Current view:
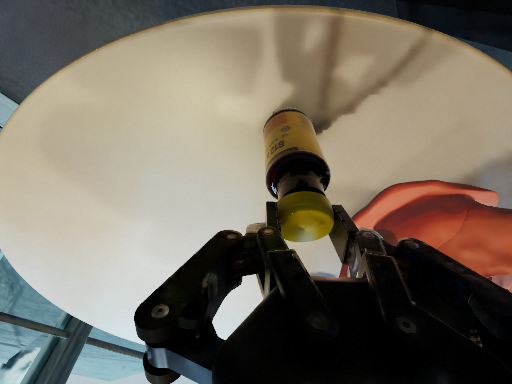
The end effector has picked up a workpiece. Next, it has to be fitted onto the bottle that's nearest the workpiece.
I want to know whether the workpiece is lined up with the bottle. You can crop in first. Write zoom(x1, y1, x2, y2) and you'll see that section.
zoom(260, 150, 360, 250)
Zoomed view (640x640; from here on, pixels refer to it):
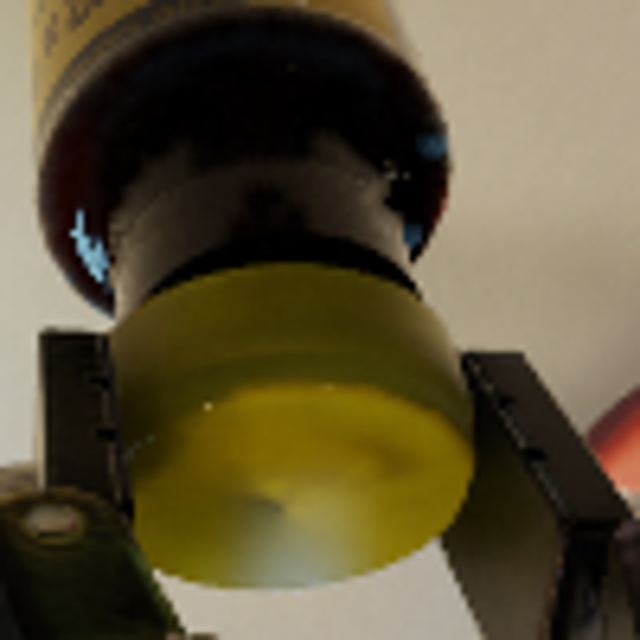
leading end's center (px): [267, 386]
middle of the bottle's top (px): [274, 348]
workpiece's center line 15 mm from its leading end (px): [283, 504]
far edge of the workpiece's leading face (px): [287, 486]
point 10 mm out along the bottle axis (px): [288, 416]
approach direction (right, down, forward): [0.00, -0.66, 0.75]
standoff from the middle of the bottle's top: 2.6 mm
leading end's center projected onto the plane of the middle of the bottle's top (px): [264, 369]
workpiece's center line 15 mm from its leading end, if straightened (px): [287, 493]
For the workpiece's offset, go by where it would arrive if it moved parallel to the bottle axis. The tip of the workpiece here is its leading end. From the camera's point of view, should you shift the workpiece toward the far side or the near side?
The near side
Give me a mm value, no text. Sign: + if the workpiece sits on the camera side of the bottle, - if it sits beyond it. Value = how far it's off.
-2.9
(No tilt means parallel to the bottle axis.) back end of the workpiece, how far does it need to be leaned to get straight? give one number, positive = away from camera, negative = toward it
-7°
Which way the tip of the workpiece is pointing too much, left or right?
It points too much to the right.
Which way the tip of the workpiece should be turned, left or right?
It should be turned to the left.
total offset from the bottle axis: 3.3 mm
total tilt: 7°
